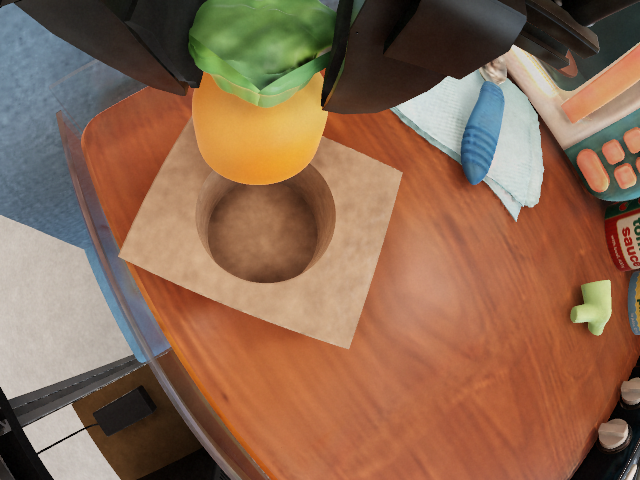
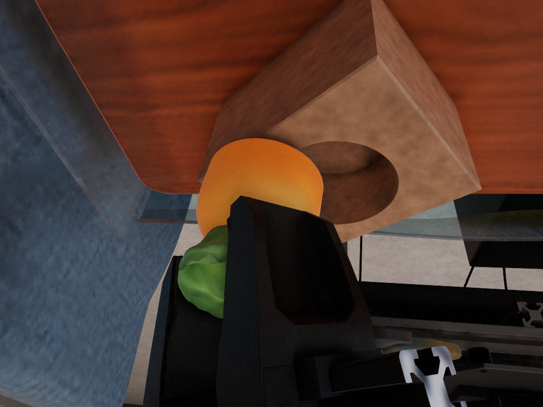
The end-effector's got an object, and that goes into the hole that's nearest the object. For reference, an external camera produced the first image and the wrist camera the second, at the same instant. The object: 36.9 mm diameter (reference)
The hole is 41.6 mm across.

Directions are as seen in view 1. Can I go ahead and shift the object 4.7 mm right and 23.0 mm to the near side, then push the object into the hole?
No. Tilt the object's rear end 4.0 degrees to the near side, pivoting on its leading end. Then make that move, and push it straight in.
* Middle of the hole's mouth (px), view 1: (266,211)
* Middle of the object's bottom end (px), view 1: (258,132)
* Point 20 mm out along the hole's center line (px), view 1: (270,185)
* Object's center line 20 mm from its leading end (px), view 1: (261,87)
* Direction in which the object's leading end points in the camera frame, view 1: [-0.20, 0.27, 0.94]
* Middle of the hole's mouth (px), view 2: (334,187)
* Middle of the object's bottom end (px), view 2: (266,180)
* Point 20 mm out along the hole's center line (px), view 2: (333,236)
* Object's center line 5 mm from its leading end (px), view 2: (263,191)
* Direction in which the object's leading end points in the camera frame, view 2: [0.18, -0.75, 0.64]
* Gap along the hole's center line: 4.9 mm
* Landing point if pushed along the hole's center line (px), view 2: (267,169)
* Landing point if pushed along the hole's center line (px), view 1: (257,140)

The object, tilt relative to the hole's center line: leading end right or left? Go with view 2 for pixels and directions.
Right

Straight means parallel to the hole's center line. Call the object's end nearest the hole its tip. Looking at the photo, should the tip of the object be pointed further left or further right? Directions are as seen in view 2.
It should be pointed further left.

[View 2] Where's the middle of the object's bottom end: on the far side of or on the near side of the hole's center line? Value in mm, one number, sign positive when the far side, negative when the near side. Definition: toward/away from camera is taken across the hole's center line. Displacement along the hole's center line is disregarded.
-6.6

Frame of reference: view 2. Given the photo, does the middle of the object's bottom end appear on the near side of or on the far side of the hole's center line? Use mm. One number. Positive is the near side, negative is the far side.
6.6
